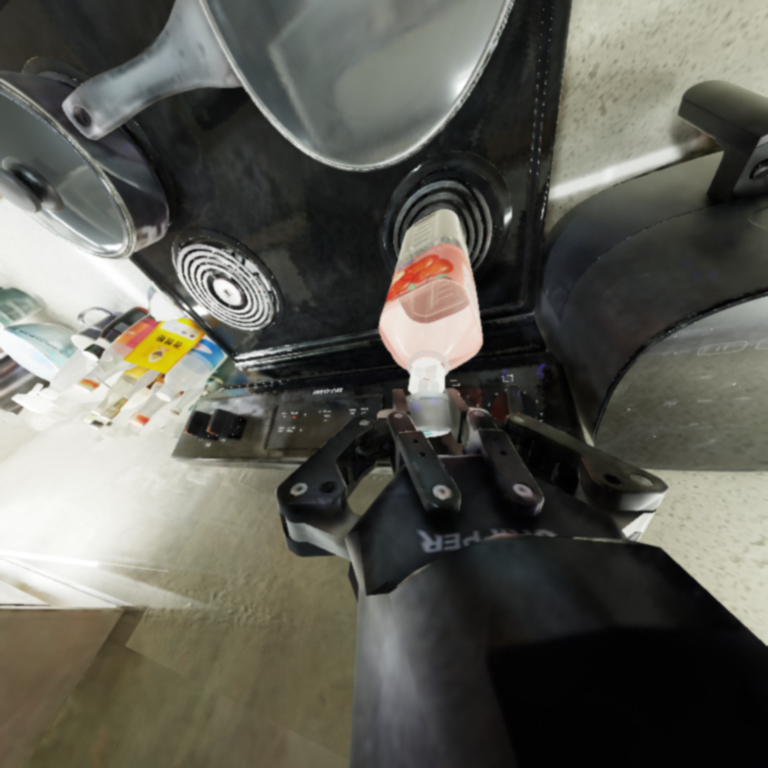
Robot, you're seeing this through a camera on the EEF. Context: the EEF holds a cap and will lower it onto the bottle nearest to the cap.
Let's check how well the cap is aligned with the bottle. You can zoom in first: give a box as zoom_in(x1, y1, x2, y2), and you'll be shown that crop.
zoom_in(370, 350, 470, 450)
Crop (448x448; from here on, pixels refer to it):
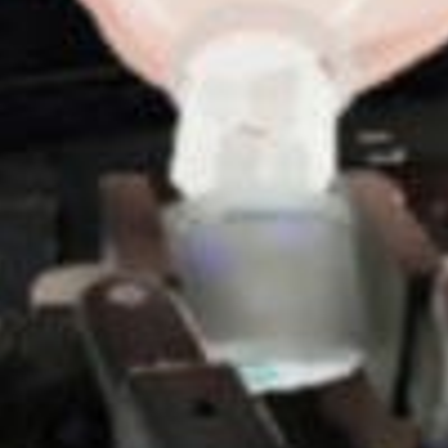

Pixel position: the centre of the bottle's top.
[250, 176]

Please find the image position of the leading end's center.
[246, 222]

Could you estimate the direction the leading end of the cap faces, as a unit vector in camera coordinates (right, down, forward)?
[-0.03, -0.90, 0.43]

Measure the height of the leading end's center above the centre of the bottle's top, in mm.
9.4 mm

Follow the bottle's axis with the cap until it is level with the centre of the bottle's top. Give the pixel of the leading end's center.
[249, 176]

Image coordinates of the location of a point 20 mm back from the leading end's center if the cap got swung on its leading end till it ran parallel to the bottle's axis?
[238, 333]

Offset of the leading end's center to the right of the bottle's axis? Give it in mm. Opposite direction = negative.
-0.2

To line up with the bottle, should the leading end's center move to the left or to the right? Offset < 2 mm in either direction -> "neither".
neither

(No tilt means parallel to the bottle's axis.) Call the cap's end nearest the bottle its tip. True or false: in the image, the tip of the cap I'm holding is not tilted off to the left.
False

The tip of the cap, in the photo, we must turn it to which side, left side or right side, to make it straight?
right

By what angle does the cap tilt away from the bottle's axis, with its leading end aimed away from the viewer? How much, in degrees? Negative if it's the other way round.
-16

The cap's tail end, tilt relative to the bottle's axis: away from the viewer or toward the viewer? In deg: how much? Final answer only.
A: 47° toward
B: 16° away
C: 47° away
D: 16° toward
B
